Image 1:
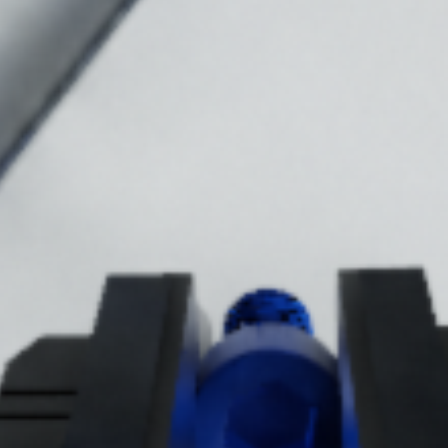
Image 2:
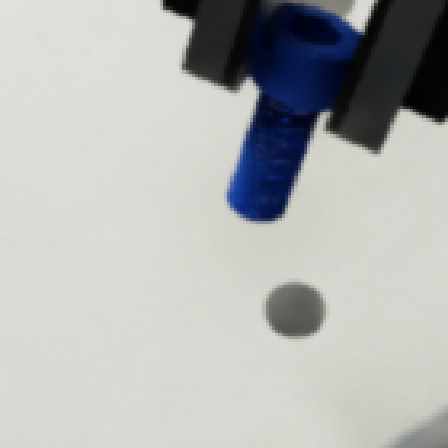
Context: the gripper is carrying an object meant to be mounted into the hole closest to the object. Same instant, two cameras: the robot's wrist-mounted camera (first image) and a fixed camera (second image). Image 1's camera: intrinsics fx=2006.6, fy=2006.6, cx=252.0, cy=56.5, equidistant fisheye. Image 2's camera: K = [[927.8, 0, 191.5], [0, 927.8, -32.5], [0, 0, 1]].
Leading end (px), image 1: (267, 330)
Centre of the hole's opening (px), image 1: (168, 337)
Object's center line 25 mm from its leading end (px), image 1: (269, 416)
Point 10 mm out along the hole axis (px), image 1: (187, 336)
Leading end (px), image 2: (255, 204)
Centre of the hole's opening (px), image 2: (295, 309)
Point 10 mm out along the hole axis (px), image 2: (293, 267)
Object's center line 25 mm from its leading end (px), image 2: (307, 49)
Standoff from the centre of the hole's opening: 22.2 mm
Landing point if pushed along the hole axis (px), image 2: (263, 301)
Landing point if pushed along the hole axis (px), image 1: (215, 333)

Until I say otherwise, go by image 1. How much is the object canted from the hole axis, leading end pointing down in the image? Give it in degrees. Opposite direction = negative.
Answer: -16

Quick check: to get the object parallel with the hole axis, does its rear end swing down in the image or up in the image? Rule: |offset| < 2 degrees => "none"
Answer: Up

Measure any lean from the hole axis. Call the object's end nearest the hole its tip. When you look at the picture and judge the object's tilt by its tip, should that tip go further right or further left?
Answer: The tip should go further left.

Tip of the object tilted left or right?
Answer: Right

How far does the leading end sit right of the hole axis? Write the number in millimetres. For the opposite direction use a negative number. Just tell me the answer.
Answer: 4.8
